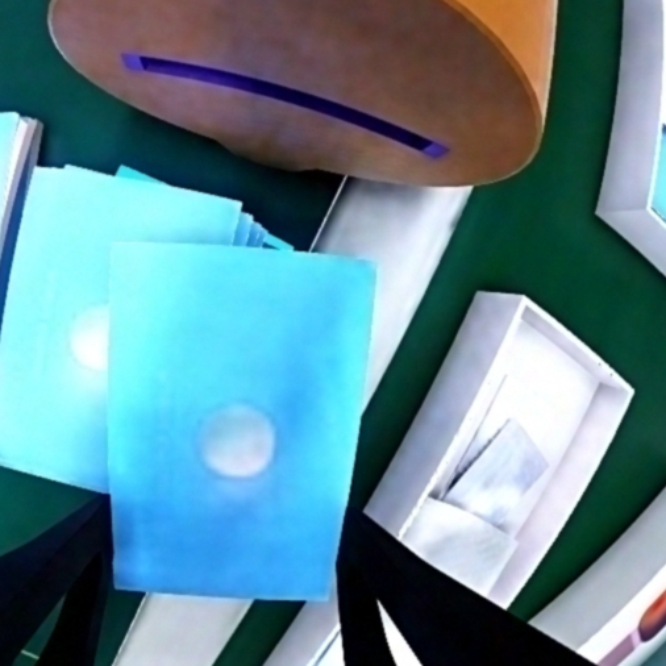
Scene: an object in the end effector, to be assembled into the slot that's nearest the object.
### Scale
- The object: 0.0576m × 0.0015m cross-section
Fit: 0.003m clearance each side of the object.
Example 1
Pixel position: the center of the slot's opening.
[288, 95]
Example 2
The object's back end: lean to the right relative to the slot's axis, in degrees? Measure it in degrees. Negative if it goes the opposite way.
12
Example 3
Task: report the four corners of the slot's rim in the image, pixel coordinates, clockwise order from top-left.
[138, 56], [434, 142], [420, 151], [144, 70]
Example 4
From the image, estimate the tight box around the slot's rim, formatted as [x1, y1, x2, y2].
[138, 56, 434, 151]
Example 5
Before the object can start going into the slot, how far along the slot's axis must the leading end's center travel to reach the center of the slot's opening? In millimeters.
34.8 mm
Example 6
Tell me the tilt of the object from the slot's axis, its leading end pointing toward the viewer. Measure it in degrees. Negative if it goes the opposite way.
-1
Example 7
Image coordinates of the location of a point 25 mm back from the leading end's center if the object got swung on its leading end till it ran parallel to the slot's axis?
[214, 357]
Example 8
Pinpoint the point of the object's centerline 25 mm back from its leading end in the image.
[238, 361]
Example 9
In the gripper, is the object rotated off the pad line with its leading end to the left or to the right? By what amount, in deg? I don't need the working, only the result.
Right, 1°
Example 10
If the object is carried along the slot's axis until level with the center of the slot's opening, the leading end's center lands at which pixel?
[288, 103]
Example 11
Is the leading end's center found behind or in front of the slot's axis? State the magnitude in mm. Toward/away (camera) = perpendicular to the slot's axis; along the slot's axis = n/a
Behind, 4.5 mm
